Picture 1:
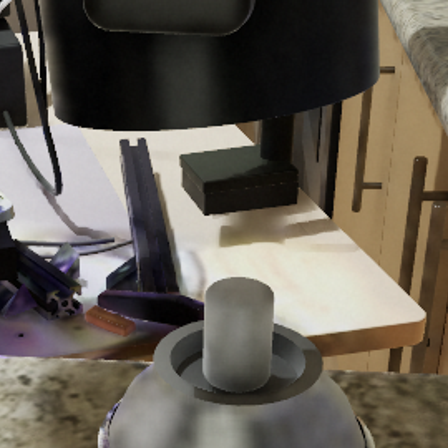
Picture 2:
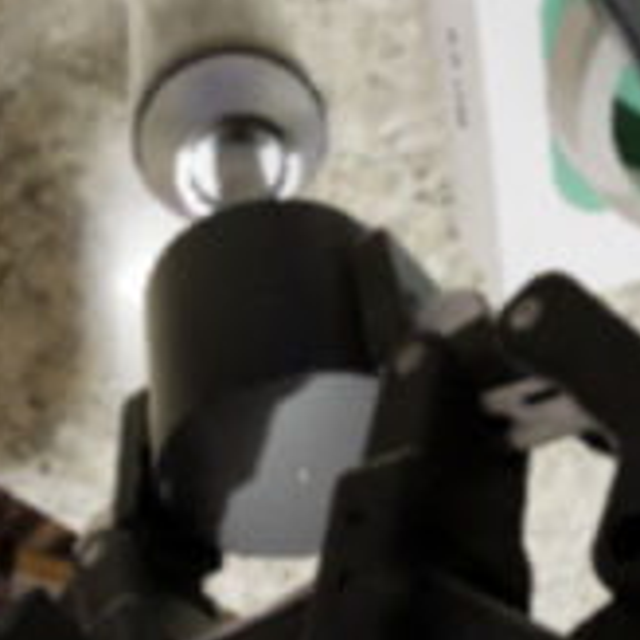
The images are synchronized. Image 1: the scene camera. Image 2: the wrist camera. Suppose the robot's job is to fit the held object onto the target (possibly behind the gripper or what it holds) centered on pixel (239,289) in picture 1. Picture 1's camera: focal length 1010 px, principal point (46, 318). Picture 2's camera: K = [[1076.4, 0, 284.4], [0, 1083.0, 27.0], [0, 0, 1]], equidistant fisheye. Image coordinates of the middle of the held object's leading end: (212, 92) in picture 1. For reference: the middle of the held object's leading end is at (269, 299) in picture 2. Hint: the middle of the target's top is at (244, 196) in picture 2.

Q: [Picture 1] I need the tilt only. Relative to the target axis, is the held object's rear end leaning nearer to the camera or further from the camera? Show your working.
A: Leading end at (212, 92)
10 mm back along its center line: (207, 28)
If it were straight, that would be at (213, 29)
The difference has a component of 1.7 px further from the camera
At about 1.59 px/mm, that's 1.7 / 1.59 = 1.1 mm
Its rear end leans asin(1.1 / 10) = 6° that way, so its leading end points nearer to the camera
=> further

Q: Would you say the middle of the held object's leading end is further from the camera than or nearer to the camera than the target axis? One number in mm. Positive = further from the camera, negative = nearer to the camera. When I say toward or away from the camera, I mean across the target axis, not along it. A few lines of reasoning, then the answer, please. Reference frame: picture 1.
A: Picture 1: leading end at (212, 92), target at (239, 289)
Picture 2: leading end at (269, 299), target at (244, 196)
Let g be the gap along the axis, d the offset away from picture 1's camera, and s the offset to the right in picture 1
s ≈ -5.5 mm
In picture 1 it looks 31.6 mm out along the axis: 0.88 g + 0.47 d + 0.01 s = 31.6
In picture 2 it looks 0.0 mm across the axis (right is positive): -0.81 d - 0.59 s = 0.0
Solving: g = 33.8 mm, d = 4.0 mm
=> 4.0

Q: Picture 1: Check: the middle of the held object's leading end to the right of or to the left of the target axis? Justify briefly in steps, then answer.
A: Leading end at (212, 92), target at (239, 289)
Gap along the axis ≈ 33.6 mm
Pushed straight on, it lands at (208, 278)
Its miss has a component of 31.8 px to the left
Scale that way ≈ 5.8 px/mm
Offset = 31.8 / 5.8 = 5.5 mm
=> left

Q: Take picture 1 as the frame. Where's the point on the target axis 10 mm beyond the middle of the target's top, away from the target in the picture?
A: (241, 237)

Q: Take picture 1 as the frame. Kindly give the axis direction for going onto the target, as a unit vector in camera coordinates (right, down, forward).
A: [0.06, 0.87, 0.49]

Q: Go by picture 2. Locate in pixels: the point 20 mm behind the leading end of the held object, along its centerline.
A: (282, 367)

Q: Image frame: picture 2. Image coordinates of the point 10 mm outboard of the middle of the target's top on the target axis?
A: (249, 217)

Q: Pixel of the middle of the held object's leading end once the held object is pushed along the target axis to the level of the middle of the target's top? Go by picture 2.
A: (250, 222)
